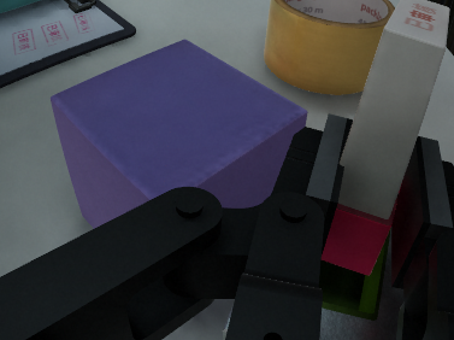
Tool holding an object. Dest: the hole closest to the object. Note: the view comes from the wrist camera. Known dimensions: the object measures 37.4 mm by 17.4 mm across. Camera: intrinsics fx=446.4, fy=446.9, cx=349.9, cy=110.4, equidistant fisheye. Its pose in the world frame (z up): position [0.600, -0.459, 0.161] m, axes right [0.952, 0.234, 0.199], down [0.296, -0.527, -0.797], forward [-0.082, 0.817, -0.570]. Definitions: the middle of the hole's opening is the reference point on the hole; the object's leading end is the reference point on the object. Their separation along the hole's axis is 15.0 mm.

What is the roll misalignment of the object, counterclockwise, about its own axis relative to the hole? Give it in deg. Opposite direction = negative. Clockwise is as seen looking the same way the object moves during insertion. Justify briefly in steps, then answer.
Across its bottom, its midline runs from [326, 210] to [382, 229]
Matched to the hole, that would run from [325, 212] to [383, 228]
So it's rolled about 5° clockwise
Answer: -5
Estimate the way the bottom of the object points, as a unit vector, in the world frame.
[-0.01, -0.08, -1.00]
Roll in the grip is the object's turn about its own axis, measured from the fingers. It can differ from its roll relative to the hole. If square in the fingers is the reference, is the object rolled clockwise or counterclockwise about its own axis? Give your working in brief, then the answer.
Across its bottom, its midline runs from [326, 210] to [382, 229]
Square in the fingers, that would run from [325, 213] to [383, 226]
So it's rolled about 9° clockwise
Answer: clockwise
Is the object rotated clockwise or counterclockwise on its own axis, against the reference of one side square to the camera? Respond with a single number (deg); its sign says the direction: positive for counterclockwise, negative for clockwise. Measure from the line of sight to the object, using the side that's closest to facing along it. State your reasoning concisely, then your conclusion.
Across its bottom, its midline runs from [326, 210] to [382, 229]
Square to the camera, that would run from [326, 210] to [382, 229]
So it's rolled about 0°
Answer: 0
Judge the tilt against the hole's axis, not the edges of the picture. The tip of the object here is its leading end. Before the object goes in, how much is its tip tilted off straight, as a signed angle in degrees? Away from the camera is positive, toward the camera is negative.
-5°
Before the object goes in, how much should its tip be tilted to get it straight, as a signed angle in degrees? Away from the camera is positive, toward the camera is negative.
+5°
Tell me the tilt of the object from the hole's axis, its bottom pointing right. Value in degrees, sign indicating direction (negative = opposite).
-1
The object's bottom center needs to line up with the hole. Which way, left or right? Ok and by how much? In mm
right, 1.8 mm
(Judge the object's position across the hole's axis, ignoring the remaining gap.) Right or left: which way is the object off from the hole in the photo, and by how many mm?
Left, 1.8 mm
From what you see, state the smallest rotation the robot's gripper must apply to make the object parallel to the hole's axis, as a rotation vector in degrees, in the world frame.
[5, -1, 0]
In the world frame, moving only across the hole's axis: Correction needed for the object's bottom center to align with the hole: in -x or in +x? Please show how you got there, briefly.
Move right ≈ 1.8 mm, along [1.00, -0.01, 0.00]
Move away from the camera ≈ 0.4 mm, along [0.01, 1.00, 0.00]
x: 1.8 × 1.0 + 0.4 × 0.01 = 1.8 mm
Answer: +x
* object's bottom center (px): [354, 220]
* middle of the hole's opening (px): [350, 251]
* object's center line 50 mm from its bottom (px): [405, 67]
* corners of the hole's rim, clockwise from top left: [330, 197], [389, 213], [374, 314], [301, 295]
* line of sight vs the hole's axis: 38°
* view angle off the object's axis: 47°
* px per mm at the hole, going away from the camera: 2.5
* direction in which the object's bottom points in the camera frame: [-0.23, 0.83, 0.50]
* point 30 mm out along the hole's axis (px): [372, 186]
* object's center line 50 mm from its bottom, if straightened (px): [400, 74]
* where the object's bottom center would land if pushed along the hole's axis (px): [344, 250]
